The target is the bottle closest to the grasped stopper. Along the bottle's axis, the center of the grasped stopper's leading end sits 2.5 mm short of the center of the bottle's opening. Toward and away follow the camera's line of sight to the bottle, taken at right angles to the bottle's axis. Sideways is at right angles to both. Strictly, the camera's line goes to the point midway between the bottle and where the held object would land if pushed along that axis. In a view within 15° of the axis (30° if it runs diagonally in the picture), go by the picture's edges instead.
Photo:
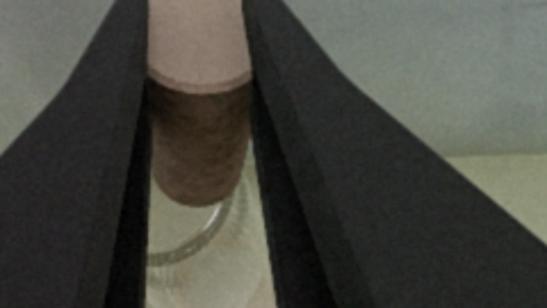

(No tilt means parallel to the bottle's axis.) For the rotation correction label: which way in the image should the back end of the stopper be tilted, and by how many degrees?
Left, 18°

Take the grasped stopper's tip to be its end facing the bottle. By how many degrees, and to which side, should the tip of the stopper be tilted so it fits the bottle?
18° to the right

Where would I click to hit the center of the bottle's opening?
(162, 180)

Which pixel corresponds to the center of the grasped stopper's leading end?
(196, 165)

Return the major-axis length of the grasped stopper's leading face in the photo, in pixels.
92 px

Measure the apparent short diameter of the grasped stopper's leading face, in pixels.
85 px

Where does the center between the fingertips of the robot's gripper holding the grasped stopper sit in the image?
(195, 3)

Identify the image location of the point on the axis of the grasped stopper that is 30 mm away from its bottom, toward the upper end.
(199, 46)

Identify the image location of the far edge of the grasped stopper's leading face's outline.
(175, 129)

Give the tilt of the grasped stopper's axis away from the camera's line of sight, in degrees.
35°

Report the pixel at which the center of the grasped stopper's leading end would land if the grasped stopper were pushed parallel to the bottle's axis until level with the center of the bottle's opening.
(200, 172)

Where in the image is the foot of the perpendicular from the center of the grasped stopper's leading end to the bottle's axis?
(158, 173)

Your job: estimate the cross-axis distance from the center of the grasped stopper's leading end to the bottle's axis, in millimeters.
7 mm
